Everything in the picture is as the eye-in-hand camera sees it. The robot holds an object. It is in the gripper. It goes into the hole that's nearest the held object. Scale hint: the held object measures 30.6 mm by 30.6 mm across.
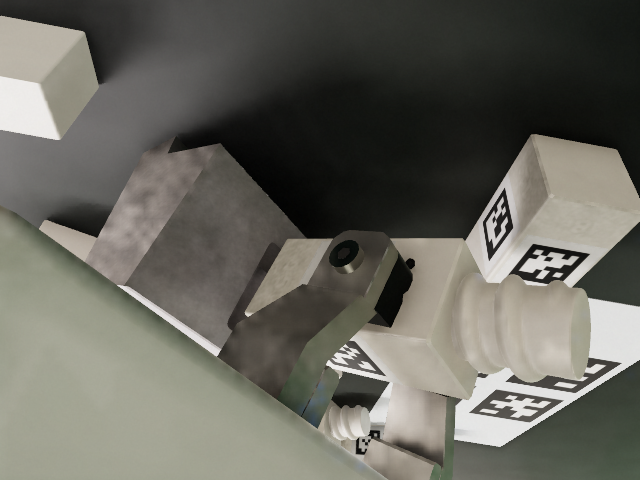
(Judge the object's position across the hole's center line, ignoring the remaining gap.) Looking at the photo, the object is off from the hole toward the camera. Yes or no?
Yes
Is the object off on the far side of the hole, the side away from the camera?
No
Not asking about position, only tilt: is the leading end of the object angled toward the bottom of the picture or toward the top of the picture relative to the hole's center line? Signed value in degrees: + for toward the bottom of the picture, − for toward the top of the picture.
1
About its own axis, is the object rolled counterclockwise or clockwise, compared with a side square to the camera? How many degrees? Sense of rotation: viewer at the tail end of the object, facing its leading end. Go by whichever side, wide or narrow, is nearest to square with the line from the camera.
29° clockwise
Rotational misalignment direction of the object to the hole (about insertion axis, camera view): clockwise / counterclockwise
clockwise
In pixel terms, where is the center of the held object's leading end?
[290, 299]
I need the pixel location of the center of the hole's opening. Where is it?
[278, 305]
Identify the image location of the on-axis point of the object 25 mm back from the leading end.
[349, 306]
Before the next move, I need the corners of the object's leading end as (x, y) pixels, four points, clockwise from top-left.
[286, 237], [330, 288], [294, 360], [242, 312]
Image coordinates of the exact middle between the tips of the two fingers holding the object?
[411, 294]
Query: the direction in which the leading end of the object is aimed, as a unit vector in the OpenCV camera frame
[-0.76, 0.00, 0.65]
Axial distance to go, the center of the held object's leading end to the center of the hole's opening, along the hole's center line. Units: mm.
7.6 mm
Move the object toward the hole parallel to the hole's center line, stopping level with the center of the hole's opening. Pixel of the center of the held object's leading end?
[275, 297]
